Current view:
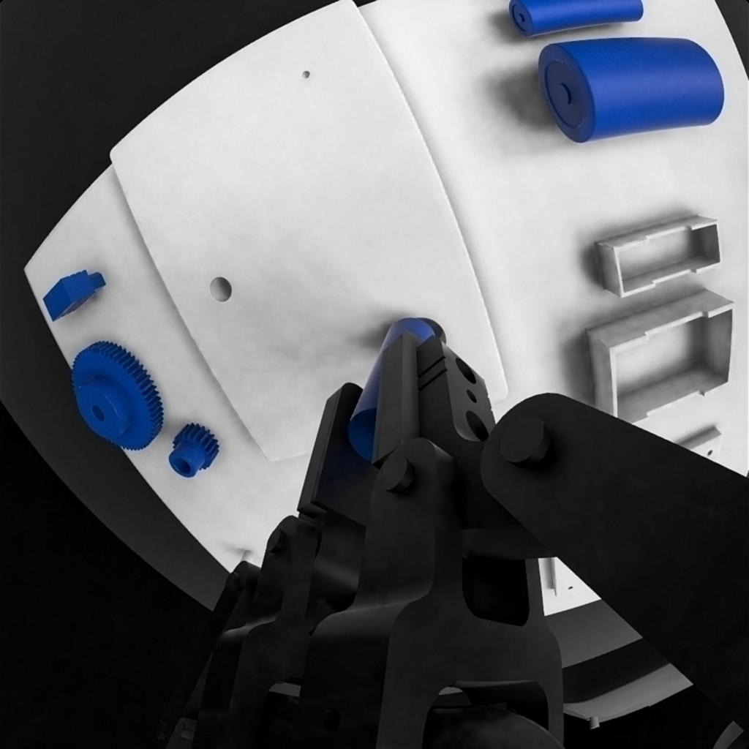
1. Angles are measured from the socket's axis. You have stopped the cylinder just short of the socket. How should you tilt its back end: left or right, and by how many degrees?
Right, 6°

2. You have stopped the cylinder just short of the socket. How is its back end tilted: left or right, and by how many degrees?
Left, 6°

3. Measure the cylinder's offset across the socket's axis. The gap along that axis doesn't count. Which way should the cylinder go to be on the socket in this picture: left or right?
right

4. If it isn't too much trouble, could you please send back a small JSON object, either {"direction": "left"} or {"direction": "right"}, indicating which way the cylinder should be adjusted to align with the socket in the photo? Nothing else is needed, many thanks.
{"direction": "right"}

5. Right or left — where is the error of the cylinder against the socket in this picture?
Left

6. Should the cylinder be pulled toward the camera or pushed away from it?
pushed

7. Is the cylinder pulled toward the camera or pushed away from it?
pulled

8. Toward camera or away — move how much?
1.9 mm away from the camera.
